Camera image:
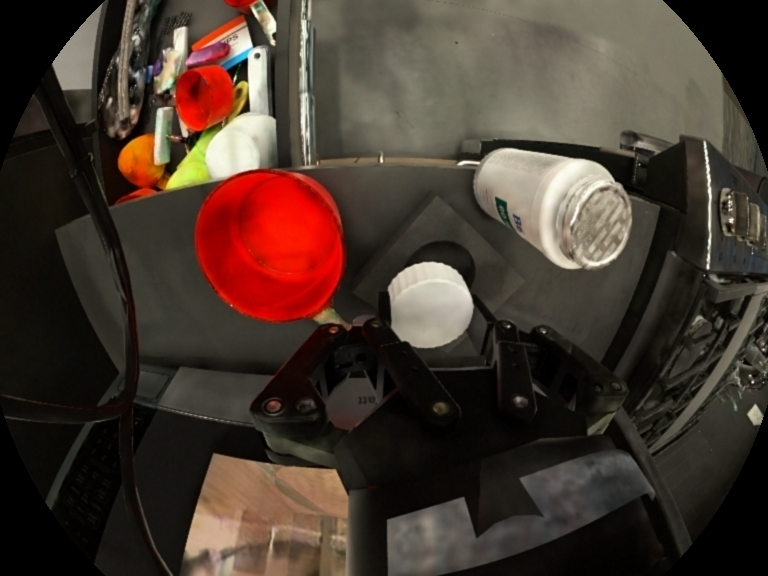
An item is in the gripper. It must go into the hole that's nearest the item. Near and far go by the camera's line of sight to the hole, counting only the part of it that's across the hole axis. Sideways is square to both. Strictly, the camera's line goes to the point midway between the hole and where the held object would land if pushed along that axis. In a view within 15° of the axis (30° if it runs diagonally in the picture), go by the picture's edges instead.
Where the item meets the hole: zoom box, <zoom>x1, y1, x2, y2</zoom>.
<zoom>350, 200, 540, 390</zoom>
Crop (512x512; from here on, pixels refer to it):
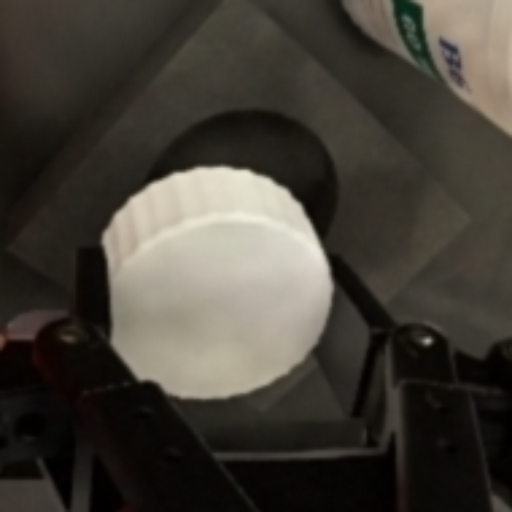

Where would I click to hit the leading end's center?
[207, 265]

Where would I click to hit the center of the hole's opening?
[242, 205]

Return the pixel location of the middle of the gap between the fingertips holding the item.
[206, 282]

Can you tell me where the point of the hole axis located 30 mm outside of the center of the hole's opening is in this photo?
[271, 268]

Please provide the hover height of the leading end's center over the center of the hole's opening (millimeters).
22 mm

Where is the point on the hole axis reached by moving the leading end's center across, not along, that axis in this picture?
[262, 249]

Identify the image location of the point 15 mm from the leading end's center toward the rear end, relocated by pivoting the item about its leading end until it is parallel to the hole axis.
[219, 302]

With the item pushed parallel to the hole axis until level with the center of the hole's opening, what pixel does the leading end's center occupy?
[192, 220]

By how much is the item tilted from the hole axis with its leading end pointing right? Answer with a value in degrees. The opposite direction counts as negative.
2

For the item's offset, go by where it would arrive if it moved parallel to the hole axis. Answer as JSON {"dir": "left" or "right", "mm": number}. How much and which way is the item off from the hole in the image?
{"dir": "left", "mm": 13}
